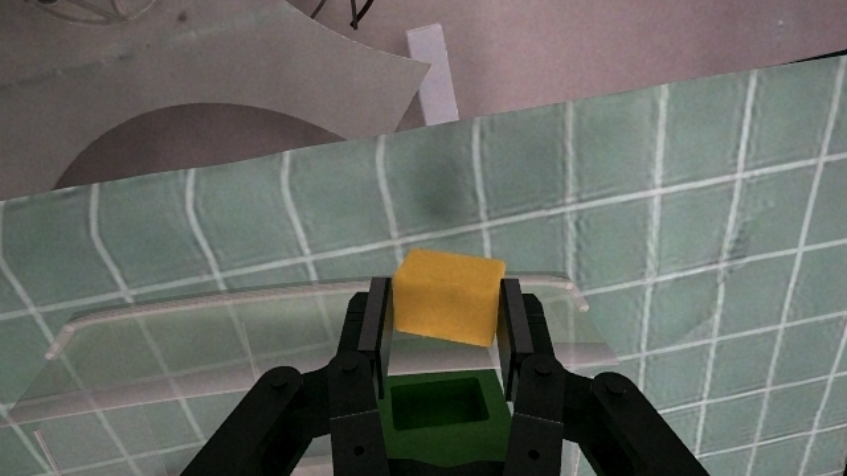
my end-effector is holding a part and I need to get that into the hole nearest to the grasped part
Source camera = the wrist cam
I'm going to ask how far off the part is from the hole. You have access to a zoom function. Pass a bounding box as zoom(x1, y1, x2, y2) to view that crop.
zoom(300, 190, 580, 470)
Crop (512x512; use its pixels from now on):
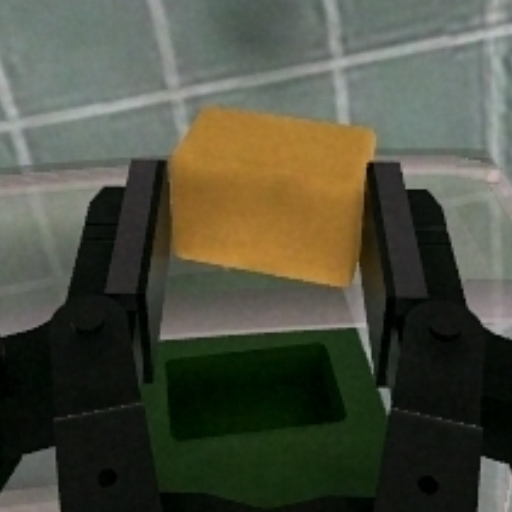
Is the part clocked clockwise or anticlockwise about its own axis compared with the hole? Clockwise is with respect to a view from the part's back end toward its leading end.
clockwise
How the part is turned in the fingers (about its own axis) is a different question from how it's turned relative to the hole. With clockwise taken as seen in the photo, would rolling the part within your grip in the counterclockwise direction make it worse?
No
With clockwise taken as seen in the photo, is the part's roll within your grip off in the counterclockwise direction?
No
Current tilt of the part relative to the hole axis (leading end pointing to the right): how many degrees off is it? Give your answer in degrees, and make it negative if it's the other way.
-1.3
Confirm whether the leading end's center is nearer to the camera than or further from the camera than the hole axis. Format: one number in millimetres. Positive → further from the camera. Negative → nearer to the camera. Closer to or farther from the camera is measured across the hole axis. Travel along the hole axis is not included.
5.1
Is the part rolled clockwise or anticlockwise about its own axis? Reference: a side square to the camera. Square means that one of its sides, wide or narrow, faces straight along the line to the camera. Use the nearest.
clockwise
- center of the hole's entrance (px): (252, 388)
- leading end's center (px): (272, 242)
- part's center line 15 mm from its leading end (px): (273, 180)
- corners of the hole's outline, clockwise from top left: (163, 359), (324, 341), (348, 420), (171, 442)
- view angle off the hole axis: 44.2°
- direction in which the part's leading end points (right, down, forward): [0.01, 0.89, 0.46]
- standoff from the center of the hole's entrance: 35.3 mm
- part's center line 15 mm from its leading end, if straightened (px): (272, 180)
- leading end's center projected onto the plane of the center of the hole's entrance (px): (274, 371)
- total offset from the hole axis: 7.0 mm
